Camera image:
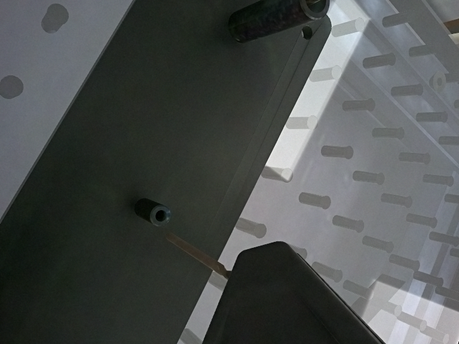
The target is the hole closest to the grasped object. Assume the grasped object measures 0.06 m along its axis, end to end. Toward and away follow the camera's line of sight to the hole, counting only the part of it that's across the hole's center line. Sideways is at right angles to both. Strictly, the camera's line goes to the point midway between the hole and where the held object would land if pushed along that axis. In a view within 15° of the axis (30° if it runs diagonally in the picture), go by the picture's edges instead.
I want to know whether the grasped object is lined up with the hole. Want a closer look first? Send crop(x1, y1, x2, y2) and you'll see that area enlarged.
crop(130, 190, 230, 290)
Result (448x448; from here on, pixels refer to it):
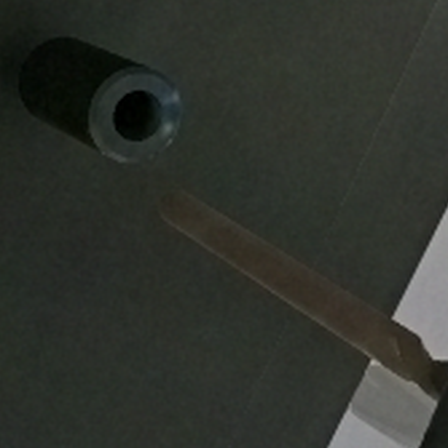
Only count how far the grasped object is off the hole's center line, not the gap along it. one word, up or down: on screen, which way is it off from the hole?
down
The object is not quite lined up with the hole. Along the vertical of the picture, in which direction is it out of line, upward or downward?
Downward
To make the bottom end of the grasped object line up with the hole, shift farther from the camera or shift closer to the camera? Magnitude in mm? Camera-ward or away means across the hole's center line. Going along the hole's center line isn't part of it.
Closer, 4.5 mm
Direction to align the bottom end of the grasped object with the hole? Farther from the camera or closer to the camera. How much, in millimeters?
Closer, 4.5 mm
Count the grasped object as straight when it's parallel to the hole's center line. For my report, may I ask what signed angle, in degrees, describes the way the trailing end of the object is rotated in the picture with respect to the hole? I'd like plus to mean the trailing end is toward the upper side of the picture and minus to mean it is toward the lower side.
-1.9°
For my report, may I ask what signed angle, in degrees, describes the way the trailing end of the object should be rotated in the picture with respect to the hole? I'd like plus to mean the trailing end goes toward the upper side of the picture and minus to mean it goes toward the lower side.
+1.9°
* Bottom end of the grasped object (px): (174, 205)
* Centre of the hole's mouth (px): (137, 116)
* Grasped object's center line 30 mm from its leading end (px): (397, 349)
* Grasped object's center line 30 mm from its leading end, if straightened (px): (399, 328)
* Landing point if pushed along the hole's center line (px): (164, 200)
